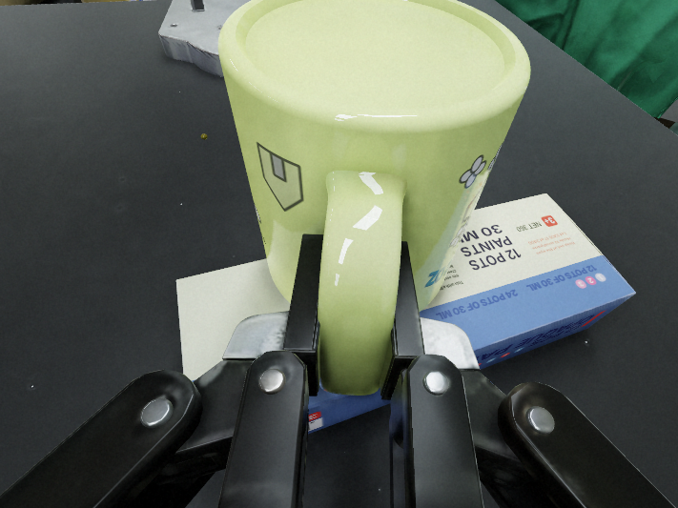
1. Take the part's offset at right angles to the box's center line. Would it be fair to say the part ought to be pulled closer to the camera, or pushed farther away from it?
pulled
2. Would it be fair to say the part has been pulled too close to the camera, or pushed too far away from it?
pushed
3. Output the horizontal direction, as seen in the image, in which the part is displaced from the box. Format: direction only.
left
